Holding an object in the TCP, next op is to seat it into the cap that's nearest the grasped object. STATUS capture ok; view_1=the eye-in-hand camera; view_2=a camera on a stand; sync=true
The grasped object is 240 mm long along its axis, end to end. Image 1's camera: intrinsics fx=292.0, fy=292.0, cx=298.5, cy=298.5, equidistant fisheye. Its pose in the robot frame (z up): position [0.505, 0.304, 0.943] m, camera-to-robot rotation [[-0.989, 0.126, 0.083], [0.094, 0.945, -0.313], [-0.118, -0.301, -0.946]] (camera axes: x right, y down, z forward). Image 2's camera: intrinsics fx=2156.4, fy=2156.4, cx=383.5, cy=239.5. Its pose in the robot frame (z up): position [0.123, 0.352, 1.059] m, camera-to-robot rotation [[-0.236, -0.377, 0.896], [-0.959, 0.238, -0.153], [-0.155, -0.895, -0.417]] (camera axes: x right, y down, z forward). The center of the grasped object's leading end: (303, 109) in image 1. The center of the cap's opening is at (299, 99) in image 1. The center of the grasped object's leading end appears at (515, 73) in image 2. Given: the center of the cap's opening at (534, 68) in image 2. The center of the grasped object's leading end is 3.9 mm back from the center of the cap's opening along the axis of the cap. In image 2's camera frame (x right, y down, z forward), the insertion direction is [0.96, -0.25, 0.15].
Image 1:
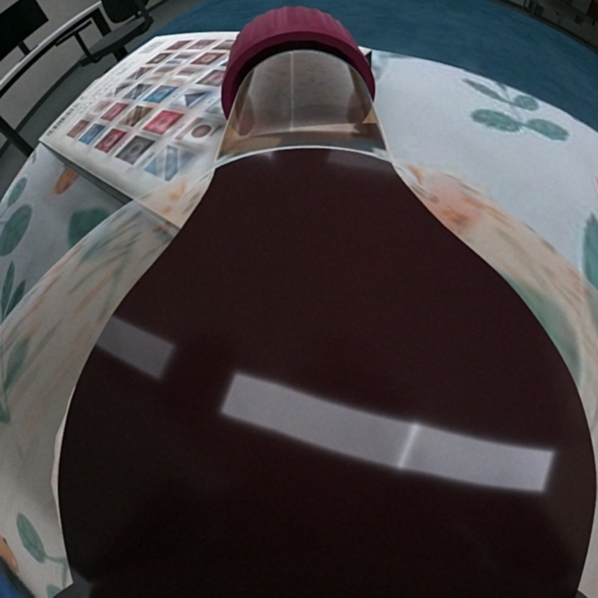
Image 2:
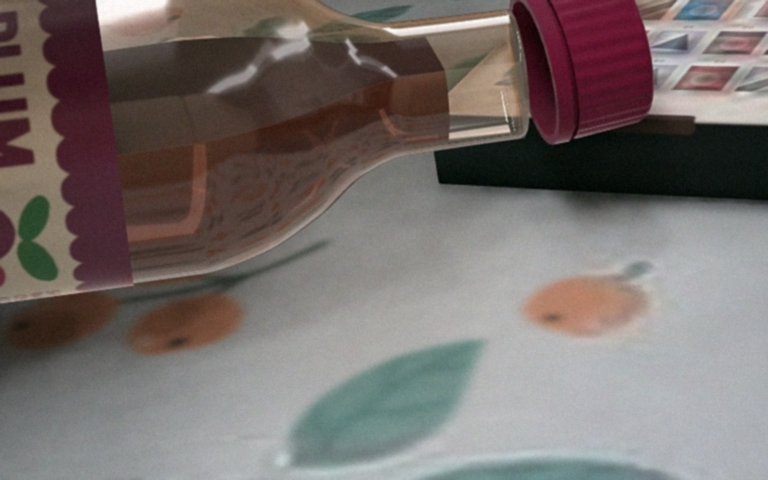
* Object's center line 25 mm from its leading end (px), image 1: (307, 204)
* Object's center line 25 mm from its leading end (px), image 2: (389, 89)
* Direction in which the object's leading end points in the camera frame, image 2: [0.98, -0.13, 0.12]
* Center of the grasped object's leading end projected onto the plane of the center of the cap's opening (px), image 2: (534, 68)
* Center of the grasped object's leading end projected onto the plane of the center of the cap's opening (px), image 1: (300, 98)
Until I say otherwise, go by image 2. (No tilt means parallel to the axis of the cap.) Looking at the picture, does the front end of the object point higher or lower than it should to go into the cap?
lower
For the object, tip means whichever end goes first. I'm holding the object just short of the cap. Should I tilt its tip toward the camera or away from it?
Away from the camera.
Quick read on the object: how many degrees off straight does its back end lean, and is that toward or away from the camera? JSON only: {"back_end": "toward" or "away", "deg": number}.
{"back_end": "away", "deg": 2}
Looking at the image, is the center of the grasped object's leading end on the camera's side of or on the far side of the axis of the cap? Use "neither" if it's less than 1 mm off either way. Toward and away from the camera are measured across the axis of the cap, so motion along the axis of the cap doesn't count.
neither
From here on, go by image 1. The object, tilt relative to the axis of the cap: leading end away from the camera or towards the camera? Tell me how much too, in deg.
6° away
